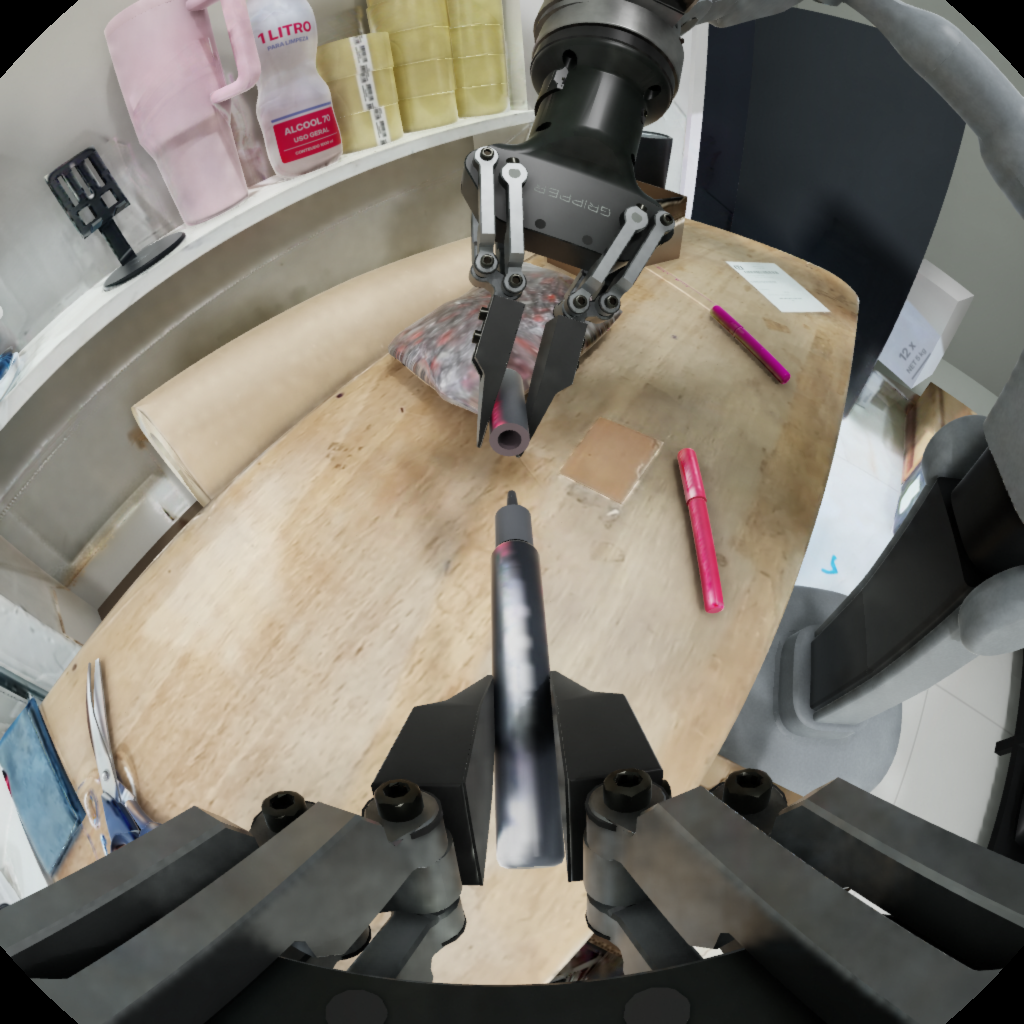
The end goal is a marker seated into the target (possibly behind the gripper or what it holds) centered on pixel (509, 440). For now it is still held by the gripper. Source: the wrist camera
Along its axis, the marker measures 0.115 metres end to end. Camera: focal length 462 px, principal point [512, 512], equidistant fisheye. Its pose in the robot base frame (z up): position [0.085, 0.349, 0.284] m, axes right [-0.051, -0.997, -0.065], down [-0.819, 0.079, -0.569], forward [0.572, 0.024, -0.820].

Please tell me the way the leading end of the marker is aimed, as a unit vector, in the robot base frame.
[0.98, 0.00, -0.21]

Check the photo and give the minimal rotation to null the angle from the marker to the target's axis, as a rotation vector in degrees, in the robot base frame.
[0, -1, 0]

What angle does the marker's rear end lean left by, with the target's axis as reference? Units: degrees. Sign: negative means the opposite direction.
0

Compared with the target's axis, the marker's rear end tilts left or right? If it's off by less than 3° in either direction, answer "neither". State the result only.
neither

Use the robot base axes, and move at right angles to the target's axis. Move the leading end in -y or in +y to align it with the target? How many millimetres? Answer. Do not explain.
0 mm

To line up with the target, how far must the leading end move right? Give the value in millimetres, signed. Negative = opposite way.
0

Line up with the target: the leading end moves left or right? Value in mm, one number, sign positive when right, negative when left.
0

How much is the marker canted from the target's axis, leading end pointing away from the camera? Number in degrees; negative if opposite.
1

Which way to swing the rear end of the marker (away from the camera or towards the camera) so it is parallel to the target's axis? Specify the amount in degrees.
Away, 1°

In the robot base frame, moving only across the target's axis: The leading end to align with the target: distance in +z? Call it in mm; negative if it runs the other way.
4

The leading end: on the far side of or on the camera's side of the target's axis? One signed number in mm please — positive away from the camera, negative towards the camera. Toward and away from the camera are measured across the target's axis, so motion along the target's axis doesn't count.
5
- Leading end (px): [511, 492]
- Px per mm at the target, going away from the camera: 2.2
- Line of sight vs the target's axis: 35°
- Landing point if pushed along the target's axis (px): [509, 449]
